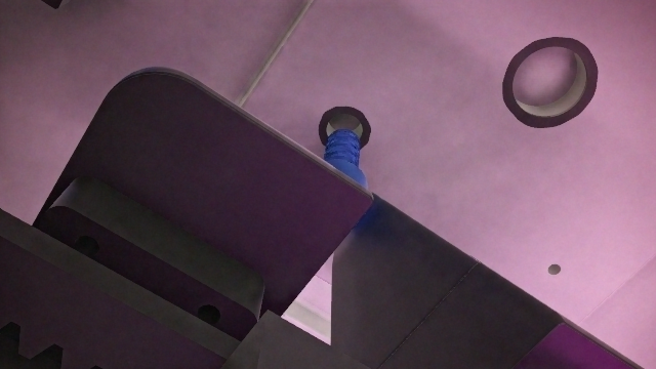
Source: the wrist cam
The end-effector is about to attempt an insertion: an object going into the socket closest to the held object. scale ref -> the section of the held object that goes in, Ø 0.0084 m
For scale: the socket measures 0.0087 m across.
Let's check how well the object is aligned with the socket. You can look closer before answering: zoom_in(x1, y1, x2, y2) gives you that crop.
zoom_in(280, 100, 390, 210)
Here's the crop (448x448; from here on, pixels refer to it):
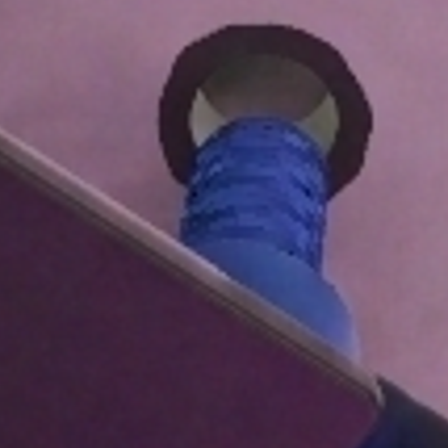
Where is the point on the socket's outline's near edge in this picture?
[265, 53]
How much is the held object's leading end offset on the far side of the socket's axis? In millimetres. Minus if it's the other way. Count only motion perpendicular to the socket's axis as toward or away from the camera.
3.0
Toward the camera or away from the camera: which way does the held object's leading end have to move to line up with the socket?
toward
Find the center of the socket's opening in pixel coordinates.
[263, 124]
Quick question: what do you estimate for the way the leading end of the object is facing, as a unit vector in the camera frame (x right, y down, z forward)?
[0.07, -0.51, 0.86]
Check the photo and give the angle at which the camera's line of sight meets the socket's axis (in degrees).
22°
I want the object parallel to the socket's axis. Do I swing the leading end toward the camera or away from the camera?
away
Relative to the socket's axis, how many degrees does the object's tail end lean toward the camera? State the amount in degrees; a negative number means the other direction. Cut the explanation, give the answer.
-4
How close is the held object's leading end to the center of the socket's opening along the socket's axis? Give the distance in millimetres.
1.1 mm
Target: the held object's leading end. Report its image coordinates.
[259, 177]
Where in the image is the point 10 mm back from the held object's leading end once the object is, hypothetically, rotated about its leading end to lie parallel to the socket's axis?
[257, 247]
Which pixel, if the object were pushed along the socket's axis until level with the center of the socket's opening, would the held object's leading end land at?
[259, 170]
